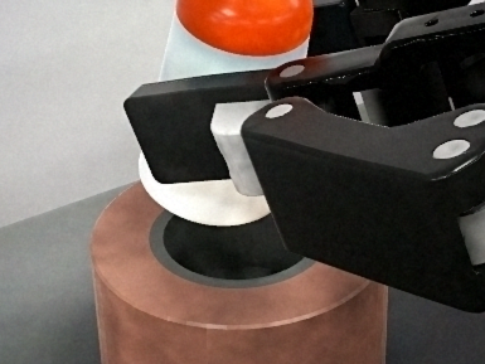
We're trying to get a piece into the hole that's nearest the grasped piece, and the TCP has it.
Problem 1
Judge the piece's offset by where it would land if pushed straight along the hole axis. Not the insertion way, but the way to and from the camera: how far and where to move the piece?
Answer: 8.4 mm closer to the camera

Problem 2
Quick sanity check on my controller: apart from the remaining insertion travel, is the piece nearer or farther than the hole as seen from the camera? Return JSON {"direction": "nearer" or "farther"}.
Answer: {"direction": "farther"}

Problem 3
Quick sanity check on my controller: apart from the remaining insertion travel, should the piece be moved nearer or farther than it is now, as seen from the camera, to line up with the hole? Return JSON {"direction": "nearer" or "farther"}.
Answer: {"direction": "nearer"}

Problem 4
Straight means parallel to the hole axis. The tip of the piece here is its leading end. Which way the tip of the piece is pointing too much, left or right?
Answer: It points too much to the left.

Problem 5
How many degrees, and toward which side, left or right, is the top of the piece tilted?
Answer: 11 degrees, right

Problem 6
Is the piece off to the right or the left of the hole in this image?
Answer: The left

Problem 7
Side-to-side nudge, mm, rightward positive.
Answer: 5.9 mm

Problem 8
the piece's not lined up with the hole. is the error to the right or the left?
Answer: to the left

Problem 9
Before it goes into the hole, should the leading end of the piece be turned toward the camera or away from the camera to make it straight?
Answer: toward

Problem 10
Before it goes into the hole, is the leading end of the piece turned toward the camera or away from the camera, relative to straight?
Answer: away

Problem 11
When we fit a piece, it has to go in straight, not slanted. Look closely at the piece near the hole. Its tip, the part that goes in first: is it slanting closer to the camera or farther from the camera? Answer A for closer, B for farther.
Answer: B
